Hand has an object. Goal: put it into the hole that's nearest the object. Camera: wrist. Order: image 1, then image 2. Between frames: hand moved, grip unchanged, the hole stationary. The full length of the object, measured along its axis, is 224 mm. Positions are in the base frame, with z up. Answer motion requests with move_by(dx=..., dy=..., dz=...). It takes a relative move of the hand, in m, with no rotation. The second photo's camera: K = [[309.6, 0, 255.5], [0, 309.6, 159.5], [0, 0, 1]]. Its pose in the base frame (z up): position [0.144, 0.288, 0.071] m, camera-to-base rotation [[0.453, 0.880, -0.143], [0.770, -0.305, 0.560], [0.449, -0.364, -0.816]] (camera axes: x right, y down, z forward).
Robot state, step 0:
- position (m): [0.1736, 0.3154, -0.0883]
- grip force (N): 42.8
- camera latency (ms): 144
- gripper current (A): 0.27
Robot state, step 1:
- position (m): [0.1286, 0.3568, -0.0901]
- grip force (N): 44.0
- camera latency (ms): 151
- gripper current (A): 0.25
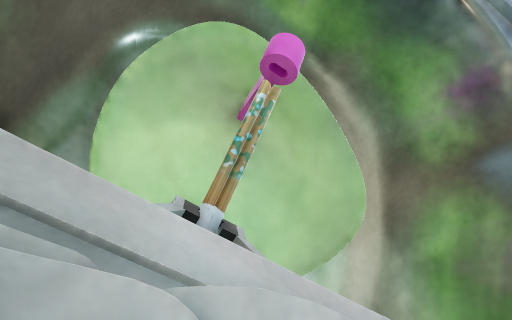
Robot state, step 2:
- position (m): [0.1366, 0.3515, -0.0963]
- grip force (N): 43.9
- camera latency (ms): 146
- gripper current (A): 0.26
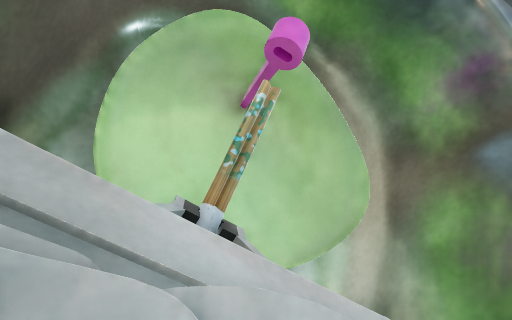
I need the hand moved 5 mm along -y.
move_by(dx=0.0000, dy=-0.0050, dz=0.0000)

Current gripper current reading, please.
0.26 A
